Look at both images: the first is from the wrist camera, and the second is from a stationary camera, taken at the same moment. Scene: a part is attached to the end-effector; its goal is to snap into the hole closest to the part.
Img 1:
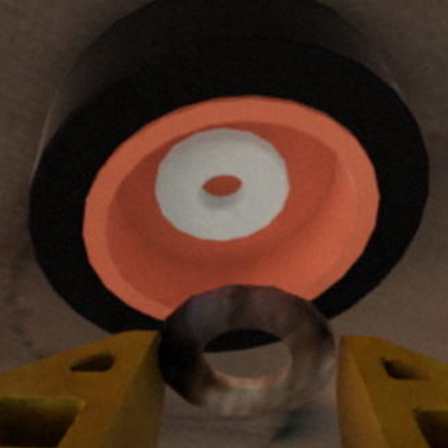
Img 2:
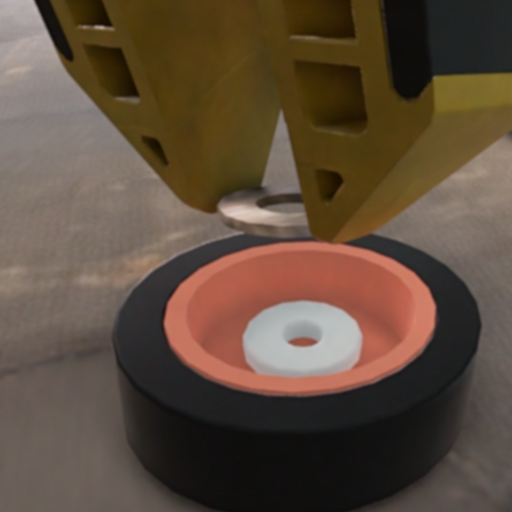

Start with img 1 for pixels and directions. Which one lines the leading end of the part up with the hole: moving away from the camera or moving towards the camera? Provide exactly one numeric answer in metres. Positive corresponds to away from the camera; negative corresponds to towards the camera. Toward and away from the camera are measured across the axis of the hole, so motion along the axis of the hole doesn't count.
-0.004
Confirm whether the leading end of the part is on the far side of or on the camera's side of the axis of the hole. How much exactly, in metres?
far side, 0.004 m
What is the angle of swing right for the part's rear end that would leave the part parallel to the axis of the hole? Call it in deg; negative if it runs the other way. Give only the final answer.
7
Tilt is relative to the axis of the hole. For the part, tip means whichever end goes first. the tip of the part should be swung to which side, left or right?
left
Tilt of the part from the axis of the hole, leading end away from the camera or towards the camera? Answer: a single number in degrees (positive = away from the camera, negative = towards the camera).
7
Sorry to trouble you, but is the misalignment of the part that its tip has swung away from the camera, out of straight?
Yes
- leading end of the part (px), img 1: (246, 349)
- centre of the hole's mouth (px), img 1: (231, 229)
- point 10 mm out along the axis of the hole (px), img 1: (237, 274)
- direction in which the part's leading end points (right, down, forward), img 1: [0.02, -0.53, 0.85]
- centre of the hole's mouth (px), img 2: (303, 304)
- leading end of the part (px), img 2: (293, 213)
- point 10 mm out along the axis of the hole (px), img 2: (304, 260)
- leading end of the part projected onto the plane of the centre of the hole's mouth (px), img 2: (291, 312)
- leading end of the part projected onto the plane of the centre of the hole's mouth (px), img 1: (233, 243)
